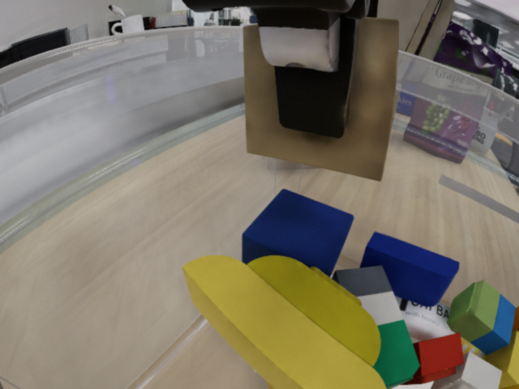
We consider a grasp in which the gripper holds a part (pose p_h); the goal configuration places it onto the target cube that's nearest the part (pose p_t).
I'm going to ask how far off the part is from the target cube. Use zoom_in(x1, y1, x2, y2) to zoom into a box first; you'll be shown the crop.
zoom_in(160, 50, 440, 330)
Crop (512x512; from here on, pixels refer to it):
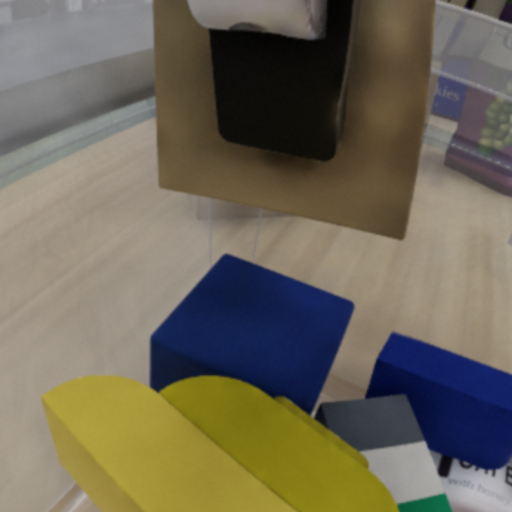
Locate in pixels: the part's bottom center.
(303, 173)
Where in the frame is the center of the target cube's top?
(262, 317)
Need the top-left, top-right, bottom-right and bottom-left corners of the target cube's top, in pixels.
(224, 249), (357, 300), (312, 410), (147, 335)
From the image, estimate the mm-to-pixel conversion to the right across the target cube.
3.2
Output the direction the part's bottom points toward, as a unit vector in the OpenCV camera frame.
[0.05, 0.87, 0.50]
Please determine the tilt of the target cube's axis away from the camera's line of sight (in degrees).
47
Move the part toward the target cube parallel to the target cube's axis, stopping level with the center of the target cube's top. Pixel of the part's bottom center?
(269, 319)
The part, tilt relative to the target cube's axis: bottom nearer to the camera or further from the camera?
Nearer
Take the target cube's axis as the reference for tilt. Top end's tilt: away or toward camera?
away
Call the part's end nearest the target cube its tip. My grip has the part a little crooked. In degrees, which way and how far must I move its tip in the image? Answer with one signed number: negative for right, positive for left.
8°
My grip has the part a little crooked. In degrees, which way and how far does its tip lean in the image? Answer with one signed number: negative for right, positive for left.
-8°
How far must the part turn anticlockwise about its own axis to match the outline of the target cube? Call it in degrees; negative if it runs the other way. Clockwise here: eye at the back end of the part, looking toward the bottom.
4
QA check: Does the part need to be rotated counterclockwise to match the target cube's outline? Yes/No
Yes
